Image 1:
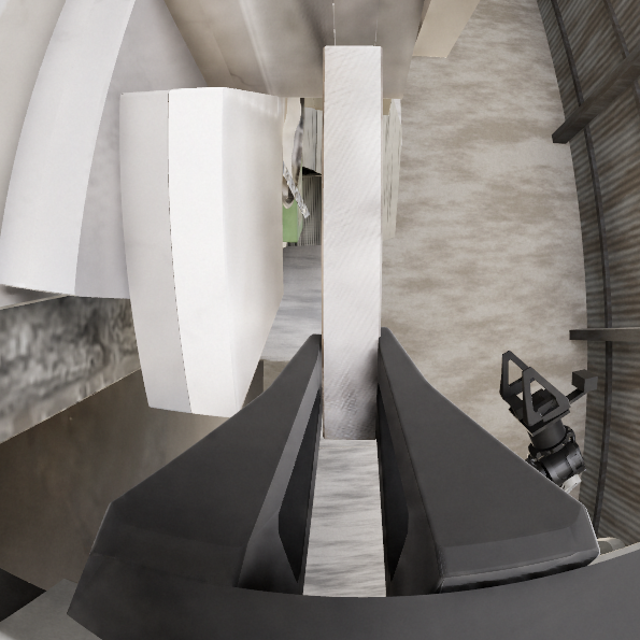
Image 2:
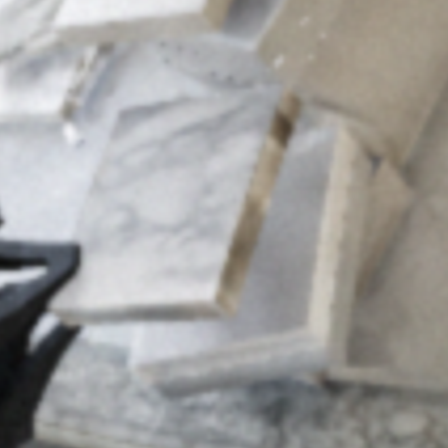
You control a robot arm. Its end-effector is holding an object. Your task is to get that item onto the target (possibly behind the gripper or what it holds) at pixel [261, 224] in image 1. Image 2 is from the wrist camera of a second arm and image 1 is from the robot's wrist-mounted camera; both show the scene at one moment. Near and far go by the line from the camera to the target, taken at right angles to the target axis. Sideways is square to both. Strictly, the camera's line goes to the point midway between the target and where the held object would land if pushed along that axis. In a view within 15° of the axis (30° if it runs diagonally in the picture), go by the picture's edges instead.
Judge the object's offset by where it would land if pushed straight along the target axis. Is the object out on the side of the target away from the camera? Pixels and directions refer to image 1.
No

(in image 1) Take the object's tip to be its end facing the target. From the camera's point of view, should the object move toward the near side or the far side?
Toward the far side.

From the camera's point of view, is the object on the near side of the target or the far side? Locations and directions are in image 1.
The near side.

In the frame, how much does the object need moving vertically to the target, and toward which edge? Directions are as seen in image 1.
2.8 mm, toward the top edge

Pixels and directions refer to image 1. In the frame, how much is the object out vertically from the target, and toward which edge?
2.8 mm, toward the bottom edge

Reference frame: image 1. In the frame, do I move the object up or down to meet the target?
up
